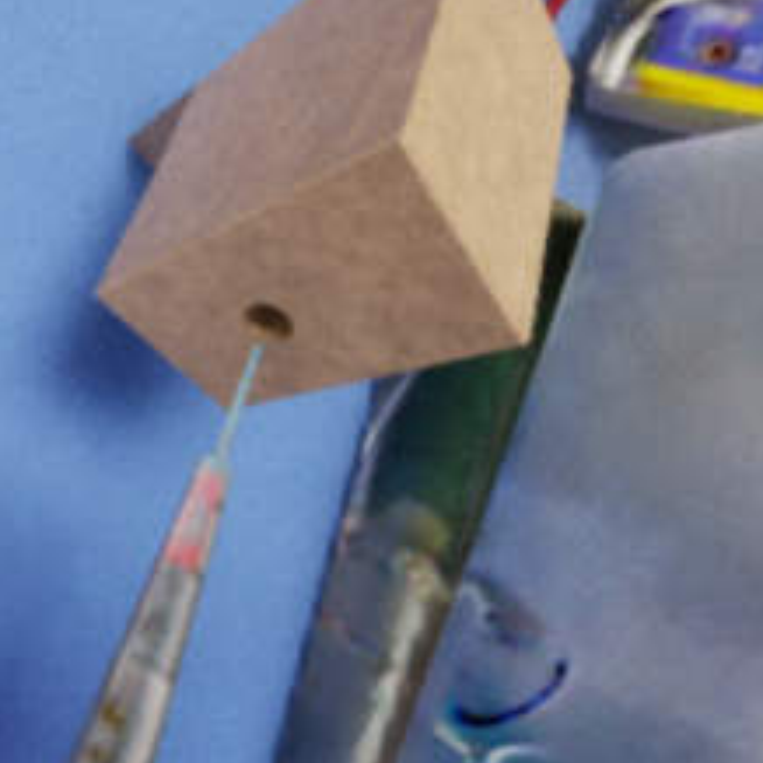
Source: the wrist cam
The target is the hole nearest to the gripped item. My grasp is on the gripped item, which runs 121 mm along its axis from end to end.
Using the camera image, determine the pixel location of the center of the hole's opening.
(268, 322)

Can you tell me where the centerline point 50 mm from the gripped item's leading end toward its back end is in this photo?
(131, 707)

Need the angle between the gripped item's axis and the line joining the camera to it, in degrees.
53 degrees

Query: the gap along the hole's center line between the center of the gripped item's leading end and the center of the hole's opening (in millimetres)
2 mm

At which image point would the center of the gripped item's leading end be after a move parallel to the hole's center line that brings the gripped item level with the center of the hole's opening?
(263, 334)

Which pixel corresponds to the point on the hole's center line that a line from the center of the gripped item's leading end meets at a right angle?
(264, 336)

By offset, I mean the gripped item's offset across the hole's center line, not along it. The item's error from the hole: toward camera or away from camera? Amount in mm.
Away from camera, 3 mm.

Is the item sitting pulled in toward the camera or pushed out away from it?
Pushed out away from the camera, 3 mm.
